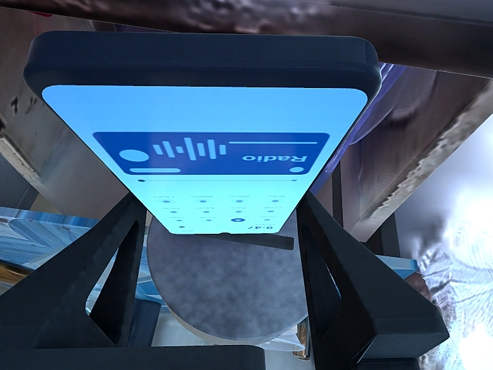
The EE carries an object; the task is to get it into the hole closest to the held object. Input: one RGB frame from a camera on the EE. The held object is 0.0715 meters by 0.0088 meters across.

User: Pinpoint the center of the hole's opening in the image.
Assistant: (243, 236)

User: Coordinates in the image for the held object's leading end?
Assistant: (225, 227)

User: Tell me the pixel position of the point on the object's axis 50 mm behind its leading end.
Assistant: (222, 207)

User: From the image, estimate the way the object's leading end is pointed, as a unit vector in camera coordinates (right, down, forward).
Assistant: [-0.04, 0.34, 0.94]

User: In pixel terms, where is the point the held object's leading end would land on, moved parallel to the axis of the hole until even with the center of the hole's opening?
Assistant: (224, 237)

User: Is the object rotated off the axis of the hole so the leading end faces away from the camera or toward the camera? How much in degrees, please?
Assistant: Away, 12.4 degrees

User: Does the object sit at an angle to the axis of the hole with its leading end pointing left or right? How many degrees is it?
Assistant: Right, 1.4 degrees

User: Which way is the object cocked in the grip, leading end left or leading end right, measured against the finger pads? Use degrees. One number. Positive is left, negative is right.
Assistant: 0.0

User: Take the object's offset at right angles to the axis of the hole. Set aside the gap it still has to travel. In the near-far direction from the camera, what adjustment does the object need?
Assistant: Move it farther from the camera.

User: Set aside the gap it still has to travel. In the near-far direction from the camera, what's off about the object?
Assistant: It's too near the camera.

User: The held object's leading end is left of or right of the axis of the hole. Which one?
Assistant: Left

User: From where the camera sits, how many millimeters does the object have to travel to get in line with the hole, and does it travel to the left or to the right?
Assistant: 13 mm, to the right

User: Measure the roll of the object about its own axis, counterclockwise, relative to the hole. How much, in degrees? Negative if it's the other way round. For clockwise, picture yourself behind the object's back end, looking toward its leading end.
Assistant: 9.0

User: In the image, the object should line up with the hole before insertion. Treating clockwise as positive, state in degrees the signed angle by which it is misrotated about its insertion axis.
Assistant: -9.0°
